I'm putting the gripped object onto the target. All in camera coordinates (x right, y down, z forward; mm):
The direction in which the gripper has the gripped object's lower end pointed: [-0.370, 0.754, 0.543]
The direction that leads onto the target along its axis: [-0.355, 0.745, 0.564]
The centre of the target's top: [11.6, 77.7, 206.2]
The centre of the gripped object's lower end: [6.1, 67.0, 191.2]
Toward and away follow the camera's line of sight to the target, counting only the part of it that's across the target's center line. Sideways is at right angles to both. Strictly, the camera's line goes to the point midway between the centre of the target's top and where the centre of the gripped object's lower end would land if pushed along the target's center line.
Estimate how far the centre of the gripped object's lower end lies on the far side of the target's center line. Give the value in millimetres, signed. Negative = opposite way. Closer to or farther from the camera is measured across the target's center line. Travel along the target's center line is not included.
-10.7
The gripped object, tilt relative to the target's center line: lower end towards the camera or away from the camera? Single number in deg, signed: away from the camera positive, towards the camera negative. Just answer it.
-2
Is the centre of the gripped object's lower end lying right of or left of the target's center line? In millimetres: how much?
Left, 6.8 mm
